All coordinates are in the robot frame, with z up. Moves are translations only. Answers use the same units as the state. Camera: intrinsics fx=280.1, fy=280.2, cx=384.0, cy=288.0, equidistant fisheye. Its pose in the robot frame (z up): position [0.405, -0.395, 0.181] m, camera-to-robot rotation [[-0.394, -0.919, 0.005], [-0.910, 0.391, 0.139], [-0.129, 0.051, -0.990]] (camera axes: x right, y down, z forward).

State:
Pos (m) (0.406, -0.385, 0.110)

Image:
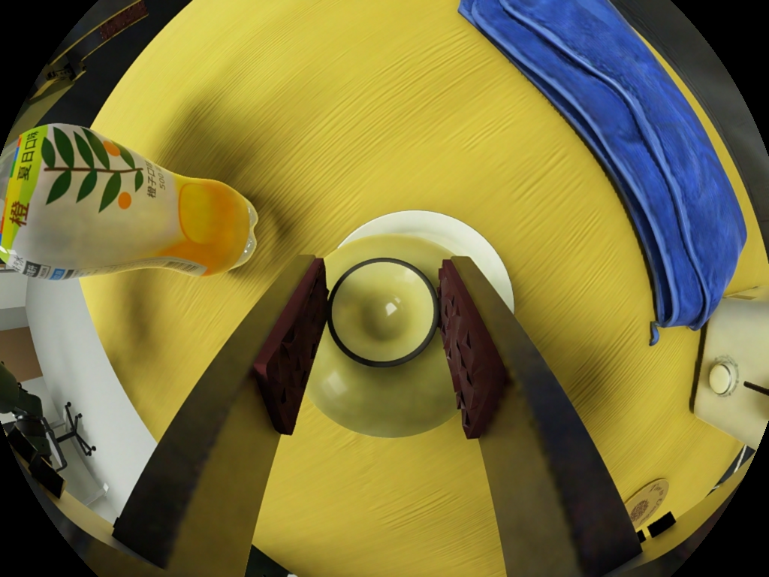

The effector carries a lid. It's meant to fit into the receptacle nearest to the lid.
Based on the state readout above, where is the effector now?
(0.406, -0.385, 0.110)

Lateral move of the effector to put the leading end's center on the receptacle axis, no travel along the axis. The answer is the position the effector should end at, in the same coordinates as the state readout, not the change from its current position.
(0.405, -0.394, 0.110)

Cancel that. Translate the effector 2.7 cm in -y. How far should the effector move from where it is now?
(0.000, -0.027, 0.000)
